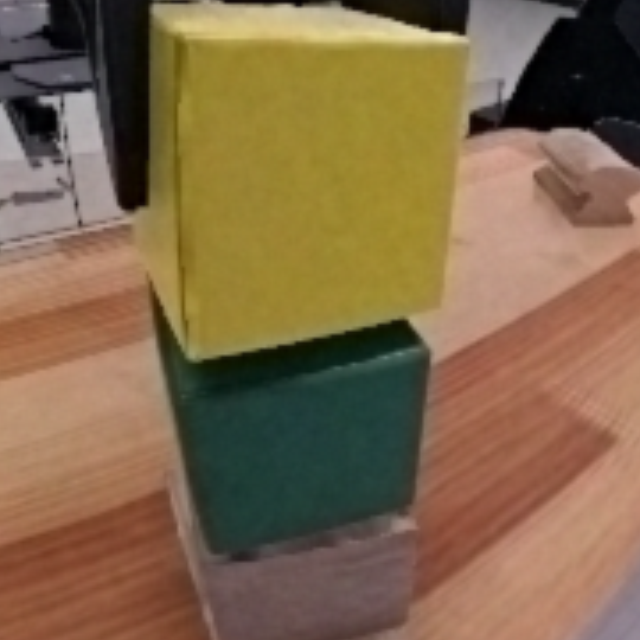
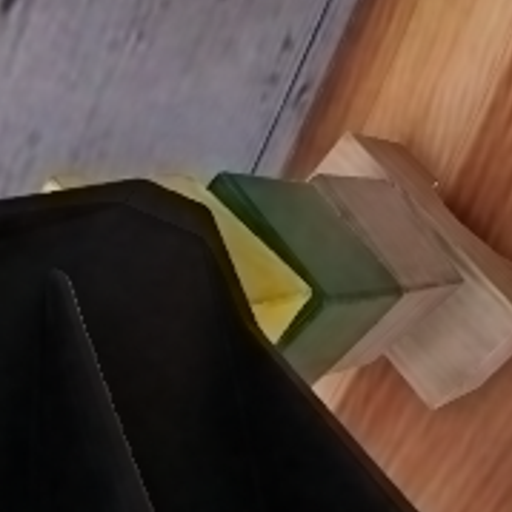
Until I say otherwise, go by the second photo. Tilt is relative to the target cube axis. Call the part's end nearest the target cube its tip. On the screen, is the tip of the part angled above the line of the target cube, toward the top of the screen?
Yes
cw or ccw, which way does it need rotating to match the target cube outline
cw
